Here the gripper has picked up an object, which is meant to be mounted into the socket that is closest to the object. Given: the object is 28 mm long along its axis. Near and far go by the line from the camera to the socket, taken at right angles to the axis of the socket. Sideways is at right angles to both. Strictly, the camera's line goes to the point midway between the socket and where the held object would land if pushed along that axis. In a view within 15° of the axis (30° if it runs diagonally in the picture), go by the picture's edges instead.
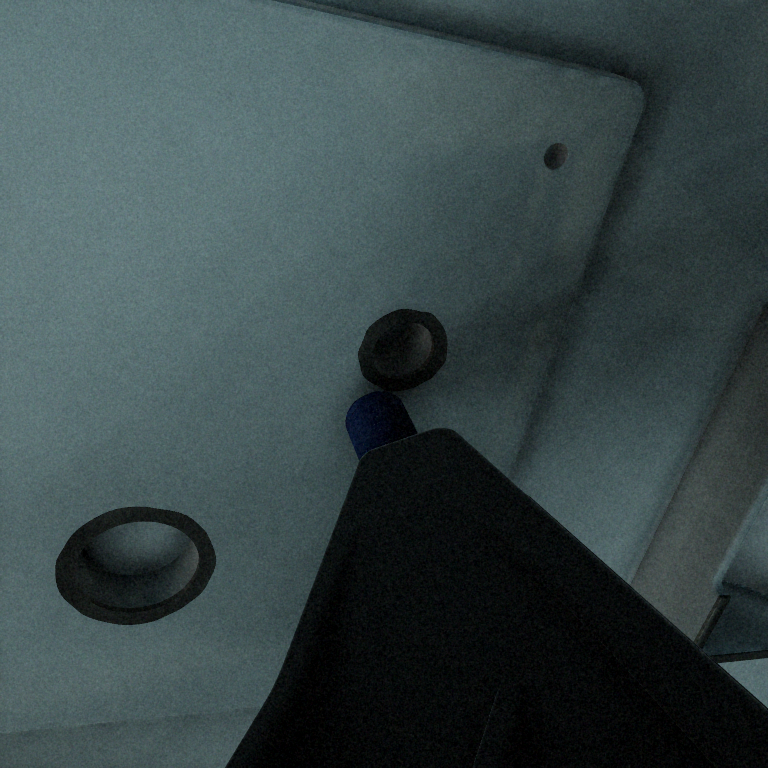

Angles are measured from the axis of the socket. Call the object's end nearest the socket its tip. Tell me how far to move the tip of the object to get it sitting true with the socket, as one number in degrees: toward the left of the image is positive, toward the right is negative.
3°

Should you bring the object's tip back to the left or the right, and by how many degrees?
The left, 3°

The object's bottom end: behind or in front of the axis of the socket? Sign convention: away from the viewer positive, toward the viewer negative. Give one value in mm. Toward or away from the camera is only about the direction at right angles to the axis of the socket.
2.8

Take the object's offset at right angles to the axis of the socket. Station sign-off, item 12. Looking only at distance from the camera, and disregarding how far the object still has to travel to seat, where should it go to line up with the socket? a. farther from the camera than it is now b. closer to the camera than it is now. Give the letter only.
b
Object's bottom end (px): (374, 415)
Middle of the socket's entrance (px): (403, 351)
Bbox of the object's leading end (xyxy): [343, 388, 404, 440]
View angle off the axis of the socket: 34 degrees
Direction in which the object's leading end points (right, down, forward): [-0.25, -0.52, 0.82]
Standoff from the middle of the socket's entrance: 5.1 mm
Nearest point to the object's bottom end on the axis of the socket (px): (416, 369)
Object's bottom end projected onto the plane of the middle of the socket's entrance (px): (363, 395)
